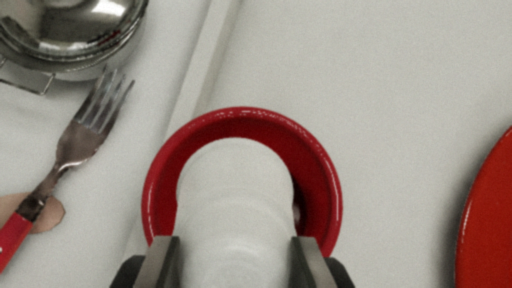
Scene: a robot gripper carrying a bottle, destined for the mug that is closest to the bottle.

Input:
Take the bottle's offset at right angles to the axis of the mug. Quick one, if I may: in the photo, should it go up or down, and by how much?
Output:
Down, 2 mm

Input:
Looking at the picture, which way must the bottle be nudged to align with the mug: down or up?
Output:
Down

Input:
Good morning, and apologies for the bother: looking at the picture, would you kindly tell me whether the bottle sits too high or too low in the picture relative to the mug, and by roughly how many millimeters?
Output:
Too high, by 2 mm

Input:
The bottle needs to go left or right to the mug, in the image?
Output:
Right

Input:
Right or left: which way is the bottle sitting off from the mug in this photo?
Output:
left

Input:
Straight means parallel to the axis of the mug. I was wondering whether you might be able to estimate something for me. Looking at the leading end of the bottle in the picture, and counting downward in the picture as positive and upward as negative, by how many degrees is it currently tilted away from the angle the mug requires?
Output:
-27°

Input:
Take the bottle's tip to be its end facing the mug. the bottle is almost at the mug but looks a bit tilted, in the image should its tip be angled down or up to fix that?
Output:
its tip should be angled down.

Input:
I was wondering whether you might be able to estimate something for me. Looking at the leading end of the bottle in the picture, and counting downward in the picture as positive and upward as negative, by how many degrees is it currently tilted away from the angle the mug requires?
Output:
-27°
